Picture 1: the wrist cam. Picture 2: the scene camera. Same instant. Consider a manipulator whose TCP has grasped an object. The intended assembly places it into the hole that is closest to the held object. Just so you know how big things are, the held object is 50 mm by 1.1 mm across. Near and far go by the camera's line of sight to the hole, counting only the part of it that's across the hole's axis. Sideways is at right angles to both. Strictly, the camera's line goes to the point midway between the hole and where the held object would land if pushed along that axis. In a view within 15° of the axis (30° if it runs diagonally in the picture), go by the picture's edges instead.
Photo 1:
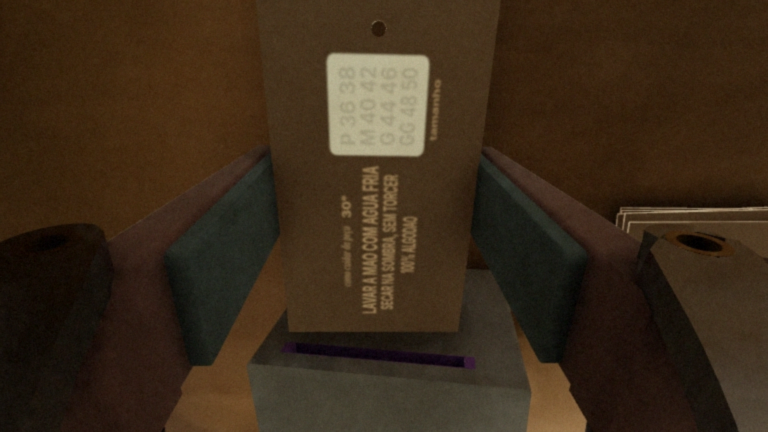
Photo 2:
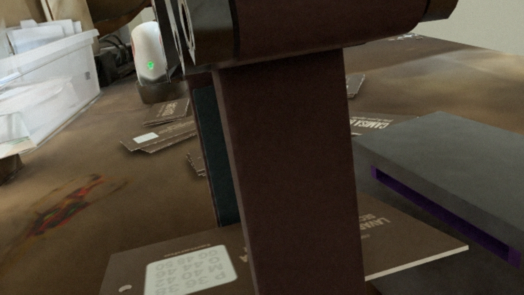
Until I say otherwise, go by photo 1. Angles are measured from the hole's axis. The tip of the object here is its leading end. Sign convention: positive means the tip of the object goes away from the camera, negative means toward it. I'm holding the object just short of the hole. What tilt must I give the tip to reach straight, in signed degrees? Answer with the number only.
-4

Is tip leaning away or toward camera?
away

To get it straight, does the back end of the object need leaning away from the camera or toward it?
Away from the camera

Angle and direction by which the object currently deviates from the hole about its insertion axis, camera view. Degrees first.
11° counterclockwise

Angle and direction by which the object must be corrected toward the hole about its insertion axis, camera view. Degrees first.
11° clockwise

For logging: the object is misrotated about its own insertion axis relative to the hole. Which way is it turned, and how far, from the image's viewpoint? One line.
counterclockwise 11 degrees

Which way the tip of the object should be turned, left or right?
It should be turned to the right.
